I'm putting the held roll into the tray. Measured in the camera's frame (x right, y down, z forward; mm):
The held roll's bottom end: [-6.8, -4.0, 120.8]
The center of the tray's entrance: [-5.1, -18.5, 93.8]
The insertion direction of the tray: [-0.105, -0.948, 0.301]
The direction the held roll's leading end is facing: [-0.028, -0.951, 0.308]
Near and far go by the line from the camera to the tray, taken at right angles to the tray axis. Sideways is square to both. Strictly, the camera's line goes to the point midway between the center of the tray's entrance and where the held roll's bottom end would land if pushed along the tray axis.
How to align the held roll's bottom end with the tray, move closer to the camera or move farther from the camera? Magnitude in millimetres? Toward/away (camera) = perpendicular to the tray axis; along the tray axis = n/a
closer, 30.1 mm

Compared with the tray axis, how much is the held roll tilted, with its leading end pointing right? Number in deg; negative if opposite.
4

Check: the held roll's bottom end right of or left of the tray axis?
left
